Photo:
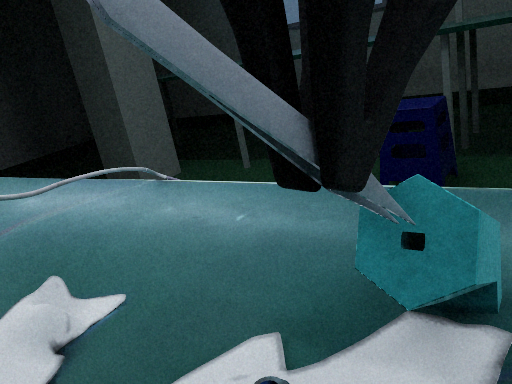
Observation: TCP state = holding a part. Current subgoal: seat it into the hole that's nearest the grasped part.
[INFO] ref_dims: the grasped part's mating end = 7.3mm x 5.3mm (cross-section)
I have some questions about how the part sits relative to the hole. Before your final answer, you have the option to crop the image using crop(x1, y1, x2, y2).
crop(350, 170, 450, 270)
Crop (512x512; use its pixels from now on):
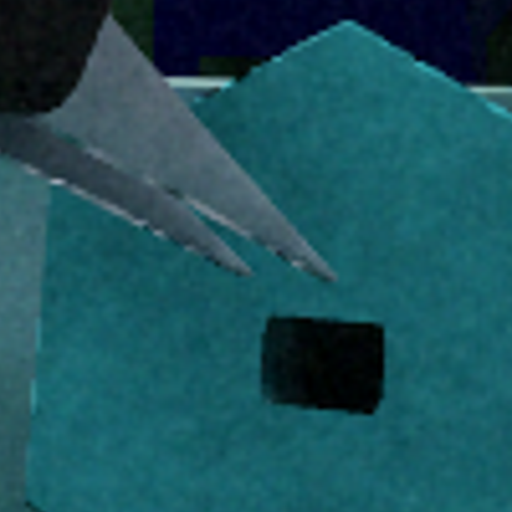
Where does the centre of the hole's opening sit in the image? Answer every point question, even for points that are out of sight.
[321, 364]
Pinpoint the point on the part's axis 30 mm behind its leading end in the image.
[97, 130]
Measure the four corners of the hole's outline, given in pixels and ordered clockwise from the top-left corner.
[264, 314], [387, 324], [380, 415], [258, 403]
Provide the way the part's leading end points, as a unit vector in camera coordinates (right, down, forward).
[0.58, 0.30, 0.75]
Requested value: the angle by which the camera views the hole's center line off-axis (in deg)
15.9°
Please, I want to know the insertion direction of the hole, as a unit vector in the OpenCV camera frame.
[0.58, 0.14, 0.81]
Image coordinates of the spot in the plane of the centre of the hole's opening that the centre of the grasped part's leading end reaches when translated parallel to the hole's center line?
[343, 290]
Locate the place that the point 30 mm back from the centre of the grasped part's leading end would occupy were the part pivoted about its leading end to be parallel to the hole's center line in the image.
[110, 226]
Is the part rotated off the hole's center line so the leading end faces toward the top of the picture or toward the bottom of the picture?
down
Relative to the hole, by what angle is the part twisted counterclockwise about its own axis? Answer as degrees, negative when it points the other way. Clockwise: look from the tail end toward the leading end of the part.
0.1
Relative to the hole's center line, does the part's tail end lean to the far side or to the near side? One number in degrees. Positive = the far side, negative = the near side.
3.8
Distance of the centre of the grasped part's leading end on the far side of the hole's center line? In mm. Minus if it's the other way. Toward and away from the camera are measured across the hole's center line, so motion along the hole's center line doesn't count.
-0.4
